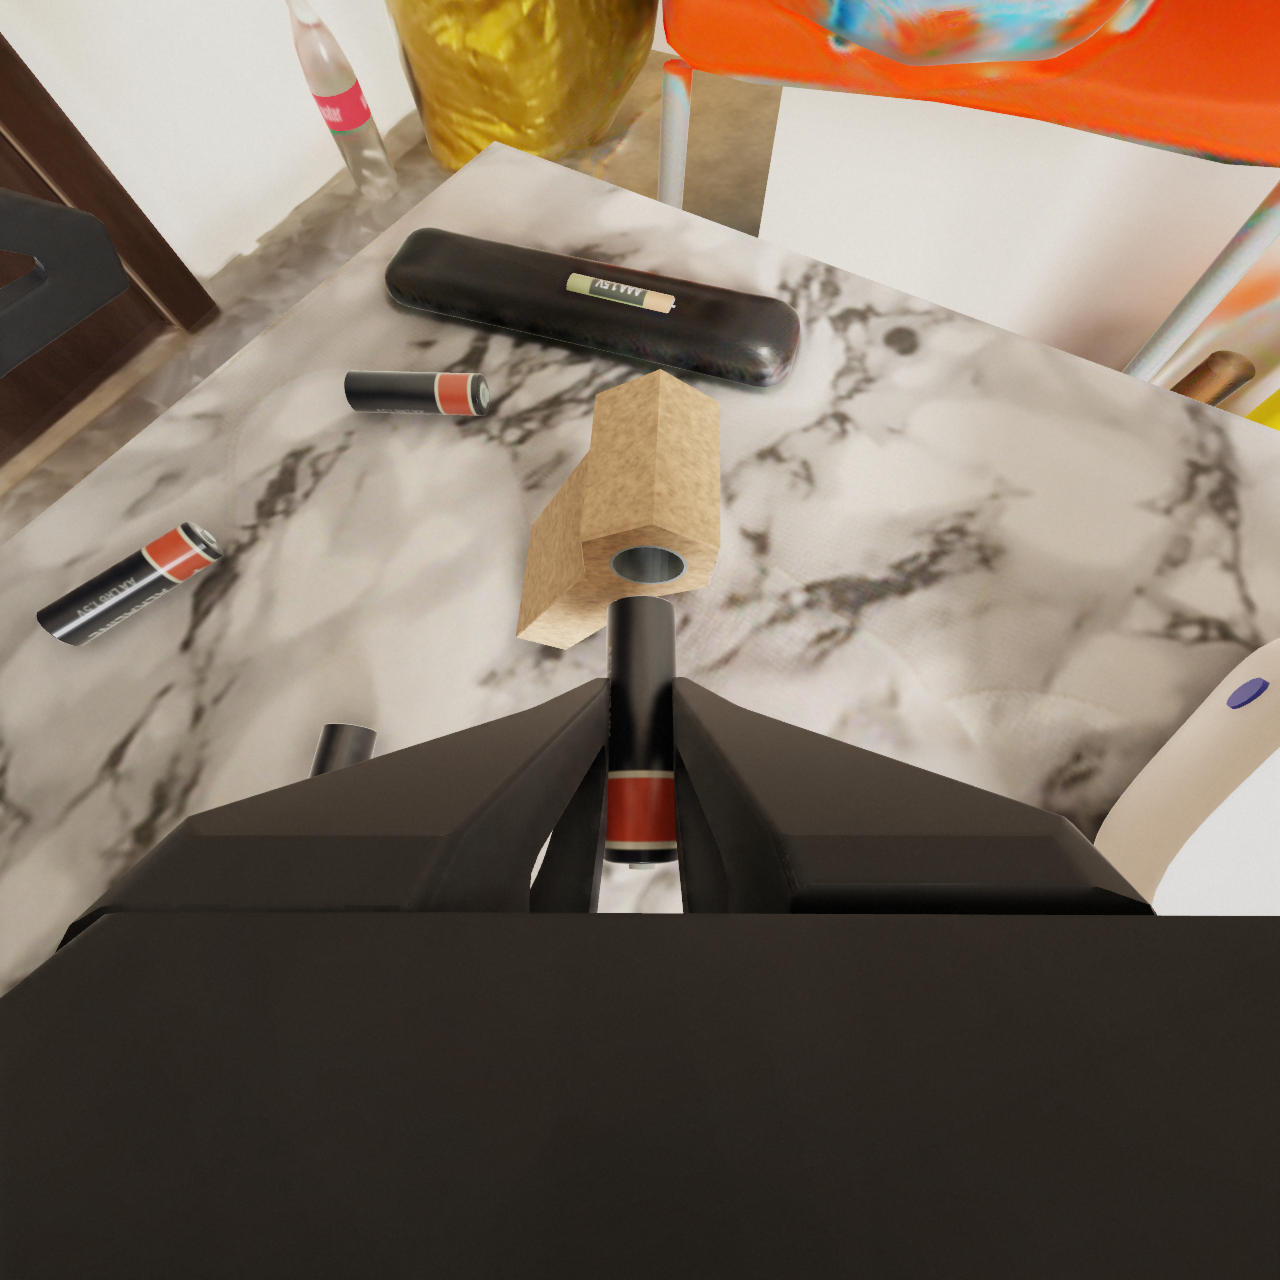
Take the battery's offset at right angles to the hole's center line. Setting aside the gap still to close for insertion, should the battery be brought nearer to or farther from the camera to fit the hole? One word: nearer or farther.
farther
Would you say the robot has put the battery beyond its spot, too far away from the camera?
No
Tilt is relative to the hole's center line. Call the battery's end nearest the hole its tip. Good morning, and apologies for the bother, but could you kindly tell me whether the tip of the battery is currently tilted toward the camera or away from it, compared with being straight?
Toward
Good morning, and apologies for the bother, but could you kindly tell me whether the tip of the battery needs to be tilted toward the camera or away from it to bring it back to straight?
Away
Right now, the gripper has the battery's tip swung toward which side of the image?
Left
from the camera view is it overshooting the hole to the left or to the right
to the left
